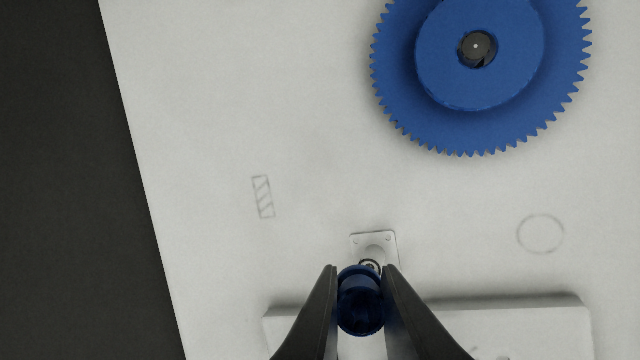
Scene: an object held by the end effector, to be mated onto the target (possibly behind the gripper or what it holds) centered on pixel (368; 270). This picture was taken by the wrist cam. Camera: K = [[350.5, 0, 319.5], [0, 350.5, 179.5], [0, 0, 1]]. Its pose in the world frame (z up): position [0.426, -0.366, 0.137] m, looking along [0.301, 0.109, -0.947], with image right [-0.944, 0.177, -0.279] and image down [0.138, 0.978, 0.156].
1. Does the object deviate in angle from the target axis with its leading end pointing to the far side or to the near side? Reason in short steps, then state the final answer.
Leading end at (358, 287)
20 mm back along its center line: (361, 323)
If it were straight, that would be at (343, 325)
The difference has a component of 8.9 px to the near side
At about 3.79 px/mm, that's 8.9 / 3.79 = 2.3 mm
Its tail end leans asin(2.3 / 20) = 7° that way, so its leading end points to the far side
Answer: Far side
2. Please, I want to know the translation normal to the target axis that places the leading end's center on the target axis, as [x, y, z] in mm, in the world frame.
[0.3, 2.8, 0.0]
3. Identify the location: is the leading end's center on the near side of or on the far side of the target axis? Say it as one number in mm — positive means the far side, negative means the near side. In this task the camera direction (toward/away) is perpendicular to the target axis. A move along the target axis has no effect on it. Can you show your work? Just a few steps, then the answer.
Leading end at (358, 287), target at (368, 270)
Gap along the axis ≈ 19.0 mm
Pushed straight on, it lands at (368, 262)
Its miss has a component of 7.1 px to the near side
Scale that way ≈ 2.71 px/mm
Offset = 7.1 / 2.71 = 2.6 mm
Answer: -2.6
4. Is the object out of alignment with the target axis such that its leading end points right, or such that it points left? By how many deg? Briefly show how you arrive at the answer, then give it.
Leading end at (358, 287)
20 mm back along its center line: (361, 323)
If it were straight, that would be at (343, 325)
The difference has a component of 16.3 px right
At about 4.4 px/mm, that's 16.3 / 4.4 = 3.7 mm
Its tail end leans asin(3.7 / 20) = 11° that way, so its leading end points left
Answer: 11° left
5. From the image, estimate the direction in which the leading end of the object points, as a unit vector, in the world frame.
[0.22, 0.01, -0.98]
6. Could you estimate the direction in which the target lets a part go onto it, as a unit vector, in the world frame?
[0.00, 0.00, -1.00]
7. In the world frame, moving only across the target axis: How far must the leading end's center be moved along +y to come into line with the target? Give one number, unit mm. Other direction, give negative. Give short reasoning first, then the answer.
Move right ≈ 1.1 mm, along [-0.88, 0.48, 0.00]
Move to the far side ≈ 2.6 mm, along [0.48, 0.88, 0.00]
y: 1.1 × 0.48 + 2.6 × 0.88 = 2.8 mm
Answer: 2.8
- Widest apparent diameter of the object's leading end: 50 px
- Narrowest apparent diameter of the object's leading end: 47 px
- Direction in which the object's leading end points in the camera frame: [0.07, -0.11, 0.99]
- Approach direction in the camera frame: [0.28, -0.16, 0.95]
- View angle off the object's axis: 23°
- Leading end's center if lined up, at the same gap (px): (358, 296)
